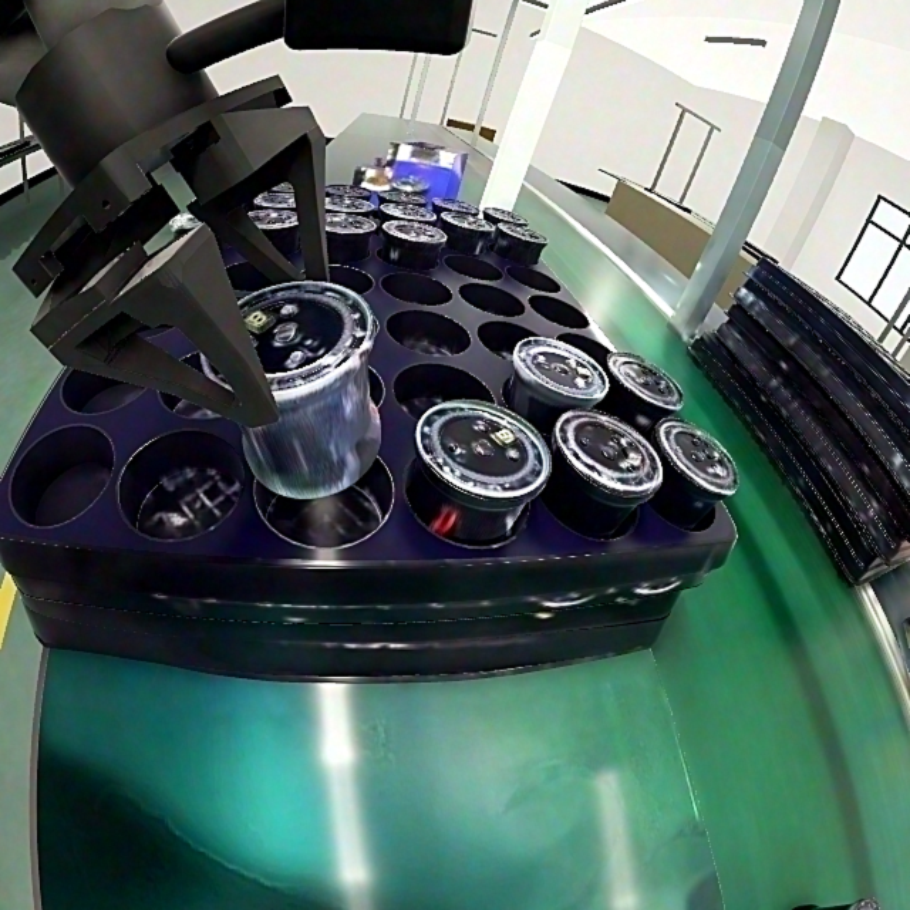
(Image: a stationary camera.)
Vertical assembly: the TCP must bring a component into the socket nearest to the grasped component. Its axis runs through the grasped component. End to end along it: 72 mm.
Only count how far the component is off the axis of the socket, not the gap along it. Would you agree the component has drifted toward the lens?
No
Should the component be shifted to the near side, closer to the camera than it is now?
Yes
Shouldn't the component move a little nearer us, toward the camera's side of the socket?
Yes
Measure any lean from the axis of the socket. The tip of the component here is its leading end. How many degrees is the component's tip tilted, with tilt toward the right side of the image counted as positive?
11°
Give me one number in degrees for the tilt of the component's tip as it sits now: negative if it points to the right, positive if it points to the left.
-11°
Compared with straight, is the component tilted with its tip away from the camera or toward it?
It's tilted with its tip away from the camera.
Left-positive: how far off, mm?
5.7 mm
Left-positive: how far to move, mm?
-5.7 mm
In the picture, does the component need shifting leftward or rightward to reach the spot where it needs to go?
It needs shifting rightward.
